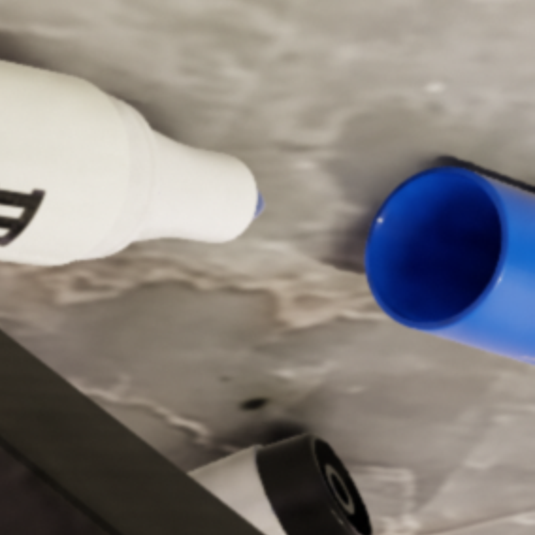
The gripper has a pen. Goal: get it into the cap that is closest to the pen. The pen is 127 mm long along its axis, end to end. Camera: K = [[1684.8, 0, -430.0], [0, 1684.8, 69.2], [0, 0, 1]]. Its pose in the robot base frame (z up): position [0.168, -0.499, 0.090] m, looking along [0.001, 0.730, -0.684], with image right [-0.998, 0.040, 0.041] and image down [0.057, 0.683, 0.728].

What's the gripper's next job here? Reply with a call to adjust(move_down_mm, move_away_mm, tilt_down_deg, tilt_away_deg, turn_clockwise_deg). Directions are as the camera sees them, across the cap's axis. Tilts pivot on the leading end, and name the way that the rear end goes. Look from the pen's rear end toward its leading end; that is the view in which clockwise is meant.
adjust(-1.2, 1.6, -5, 12, 0)

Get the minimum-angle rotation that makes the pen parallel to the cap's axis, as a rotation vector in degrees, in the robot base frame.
[6, 11, 4]

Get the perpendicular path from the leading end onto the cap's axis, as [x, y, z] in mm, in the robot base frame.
[0.0, 0.1, -2.0]

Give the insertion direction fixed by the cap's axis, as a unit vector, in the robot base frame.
[-0.88, 0.48, 0.00]

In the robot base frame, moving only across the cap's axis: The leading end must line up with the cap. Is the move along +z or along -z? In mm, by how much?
-z, 2 mm

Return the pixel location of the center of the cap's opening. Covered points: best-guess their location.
(432, 247)

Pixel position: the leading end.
(258, 205)

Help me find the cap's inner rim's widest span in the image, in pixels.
147 px

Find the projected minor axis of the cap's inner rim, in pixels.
121 px

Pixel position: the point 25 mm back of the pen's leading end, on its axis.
(40, 168)

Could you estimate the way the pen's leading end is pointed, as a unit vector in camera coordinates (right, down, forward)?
[0.83, 0.15, 0.53]

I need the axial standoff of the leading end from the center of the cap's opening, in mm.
20 mm

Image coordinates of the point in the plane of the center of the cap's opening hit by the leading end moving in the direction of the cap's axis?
(443, 265)

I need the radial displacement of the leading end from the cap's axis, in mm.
2 mm
